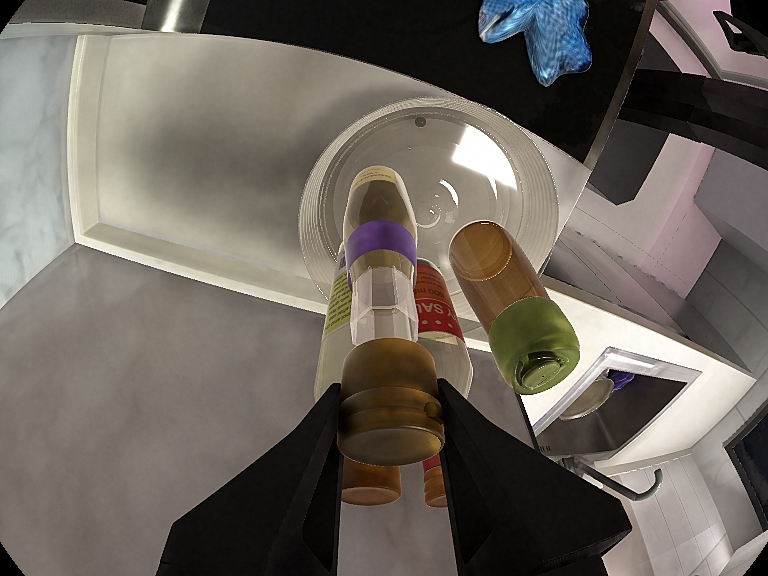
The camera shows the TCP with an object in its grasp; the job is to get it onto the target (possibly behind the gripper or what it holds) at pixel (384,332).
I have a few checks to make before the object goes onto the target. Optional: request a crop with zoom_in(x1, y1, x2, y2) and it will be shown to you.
zoom_in(260, 250, 500, 490)
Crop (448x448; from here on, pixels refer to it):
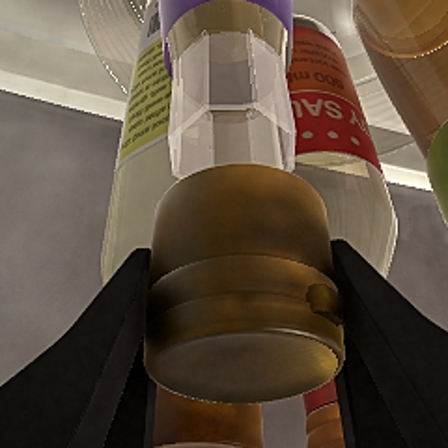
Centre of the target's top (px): x=232, y=154
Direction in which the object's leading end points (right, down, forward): [-0.01, -0.61, 0.79]
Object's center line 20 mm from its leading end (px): x=242, y=306
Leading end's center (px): x=240, y=219
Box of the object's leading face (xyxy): [155, 160, 325, 266]
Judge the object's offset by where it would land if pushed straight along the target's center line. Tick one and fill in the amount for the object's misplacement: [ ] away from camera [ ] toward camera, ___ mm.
Away from camera, 4.3 mm
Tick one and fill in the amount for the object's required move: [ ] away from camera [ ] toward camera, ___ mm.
Toward camera, 4.3 mm
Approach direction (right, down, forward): [-0.03, -0.56, 0.83]
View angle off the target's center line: 42 degrees
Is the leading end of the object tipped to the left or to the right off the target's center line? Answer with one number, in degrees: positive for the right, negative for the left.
1
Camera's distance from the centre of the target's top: 12.6 cm
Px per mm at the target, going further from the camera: 3.5
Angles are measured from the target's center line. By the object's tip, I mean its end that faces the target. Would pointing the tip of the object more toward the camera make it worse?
Yes
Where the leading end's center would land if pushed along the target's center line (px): x=237, y=168
